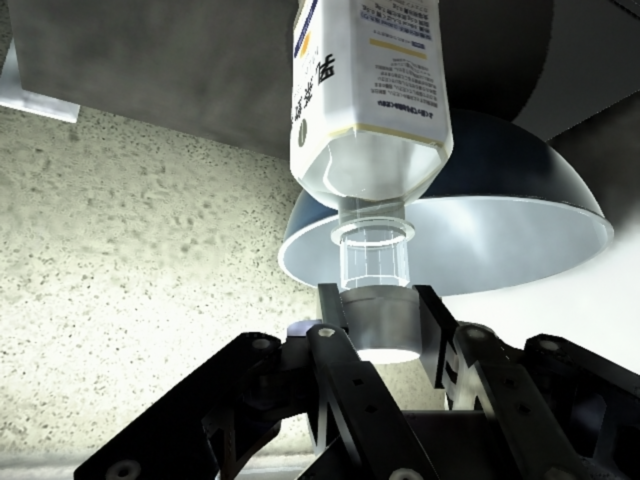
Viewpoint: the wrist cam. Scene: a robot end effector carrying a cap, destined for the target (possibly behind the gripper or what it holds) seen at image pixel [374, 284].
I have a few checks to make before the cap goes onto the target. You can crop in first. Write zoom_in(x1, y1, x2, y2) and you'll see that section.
zoom_in(310, 270, 430, 390)
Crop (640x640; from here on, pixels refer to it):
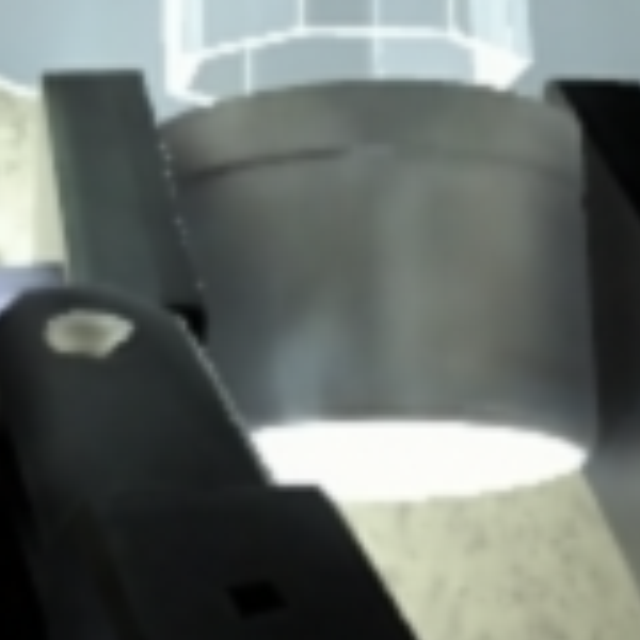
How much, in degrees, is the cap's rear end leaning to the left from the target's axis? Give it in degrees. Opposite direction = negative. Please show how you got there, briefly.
Leading end at [352, 151]
20 mm back along its center line: [369, 440]
If it were straight, that would be at [365, 444]
The difference has a component of 4.9 px to the right
At about 15.09 px/mm, that's 4.9 / 15.09 = 0.3 mm
Its rear end leans asin(0.3 / 20) = 1° that way, so its leading end points to the left
Final answer: -1
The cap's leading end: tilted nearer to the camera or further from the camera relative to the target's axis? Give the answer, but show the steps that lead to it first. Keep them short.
If it were straight, the cap would be seen about 77° from end-on
It's seen about 72° from end-on
Its rear end leans 77 - 72 = 5° nearer to the camera, so its leading end points further from the camera
Final answer: Further
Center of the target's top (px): [343, 78]
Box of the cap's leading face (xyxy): [127, 76, 582, 214]
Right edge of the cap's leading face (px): [582, 141]
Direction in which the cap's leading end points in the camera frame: [0.00, -0.90, 0.43]
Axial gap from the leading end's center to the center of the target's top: 5.7 mm
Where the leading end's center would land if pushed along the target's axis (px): [348, 71]
